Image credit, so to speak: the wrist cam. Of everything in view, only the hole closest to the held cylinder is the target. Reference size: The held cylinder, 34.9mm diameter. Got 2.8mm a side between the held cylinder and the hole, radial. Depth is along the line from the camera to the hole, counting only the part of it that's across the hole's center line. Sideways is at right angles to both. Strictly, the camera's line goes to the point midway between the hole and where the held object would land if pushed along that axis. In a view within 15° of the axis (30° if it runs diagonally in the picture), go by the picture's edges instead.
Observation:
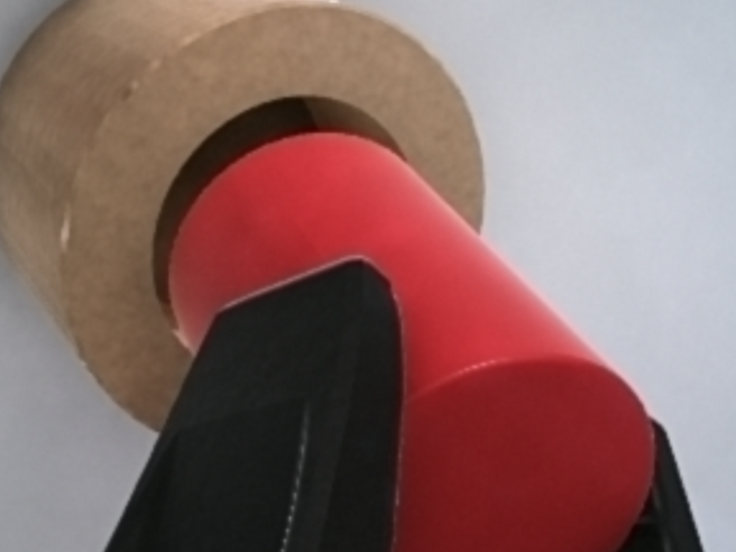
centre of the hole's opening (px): [290, 242]
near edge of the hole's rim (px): [182, 165]
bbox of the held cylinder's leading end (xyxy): [168, 131, 431, 377]
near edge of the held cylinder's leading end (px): [201, 189]
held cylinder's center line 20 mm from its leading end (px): [363, 346]
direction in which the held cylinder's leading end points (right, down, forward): [-0.28, -0.49, 0.83]
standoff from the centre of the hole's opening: 12.6 mm
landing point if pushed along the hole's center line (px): [259, 230]
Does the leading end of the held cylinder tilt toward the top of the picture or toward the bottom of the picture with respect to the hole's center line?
up
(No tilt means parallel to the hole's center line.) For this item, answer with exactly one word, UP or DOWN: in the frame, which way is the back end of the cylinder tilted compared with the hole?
DOWN
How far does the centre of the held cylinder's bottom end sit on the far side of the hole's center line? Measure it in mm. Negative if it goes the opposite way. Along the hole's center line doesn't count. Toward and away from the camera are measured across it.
-5.1
